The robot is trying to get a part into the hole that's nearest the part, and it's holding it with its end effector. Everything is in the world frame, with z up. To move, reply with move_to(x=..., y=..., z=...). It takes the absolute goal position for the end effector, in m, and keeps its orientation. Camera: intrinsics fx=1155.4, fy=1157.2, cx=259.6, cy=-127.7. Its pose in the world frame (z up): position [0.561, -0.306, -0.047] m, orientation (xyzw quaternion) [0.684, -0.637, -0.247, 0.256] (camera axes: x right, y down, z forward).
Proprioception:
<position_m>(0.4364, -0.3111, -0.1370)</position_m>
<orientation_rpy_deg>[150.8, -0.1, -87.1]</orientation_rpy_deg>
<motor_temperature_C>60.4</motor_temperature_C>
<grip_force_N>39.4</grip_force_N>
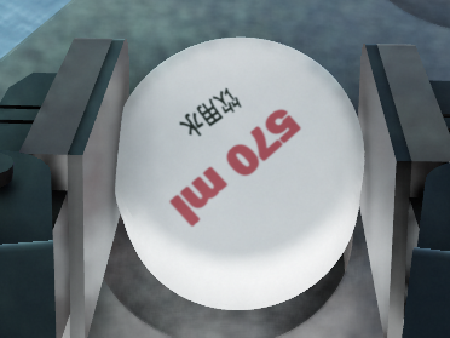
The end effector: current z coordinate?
-0.1370

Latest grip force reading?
39.4 N

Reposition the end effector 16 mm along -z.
move_to(x=0.4364, y=-0.3111, z=-0.1530)
